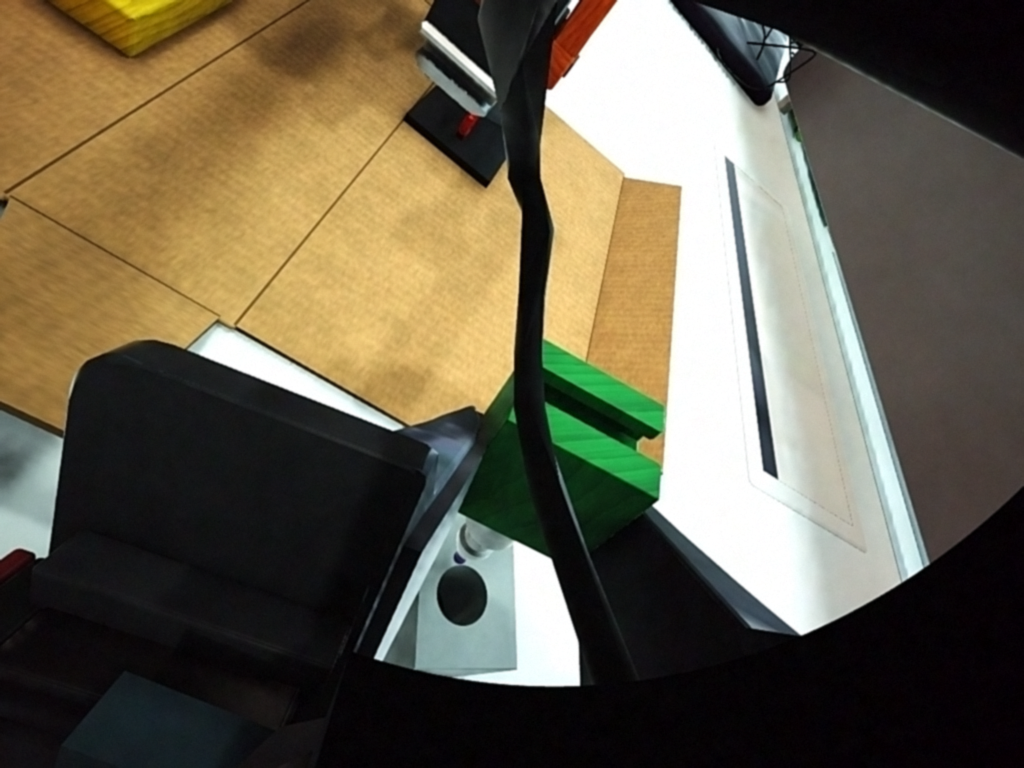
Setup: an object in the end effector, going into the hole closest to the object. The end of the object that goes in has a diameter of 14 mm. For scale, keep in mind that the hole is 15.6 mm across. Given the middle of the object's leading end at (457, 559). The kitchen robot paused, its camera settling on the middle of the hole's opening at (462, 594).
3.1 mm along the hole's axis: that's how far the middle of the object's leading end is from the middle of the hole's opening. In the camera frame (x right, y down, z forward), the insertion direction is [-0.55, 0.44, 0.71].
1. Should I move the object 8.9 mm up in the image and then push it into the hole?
No. That move goes the wrong way. Swing the object's back end 12 degrees down in the image and 4 degrees away from the camera, pivoting on its leading end. Move the object 8.9 mm down in the image. Then guide it straight in.
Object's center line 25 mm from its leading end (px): (494, 520)
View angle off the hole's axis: 30 degrees
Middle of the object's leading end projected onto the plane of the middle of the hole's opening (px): (452, 562)
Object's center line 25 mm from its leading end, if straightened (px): (508, 538)
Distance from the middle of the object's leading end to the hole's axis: 8.9 mm
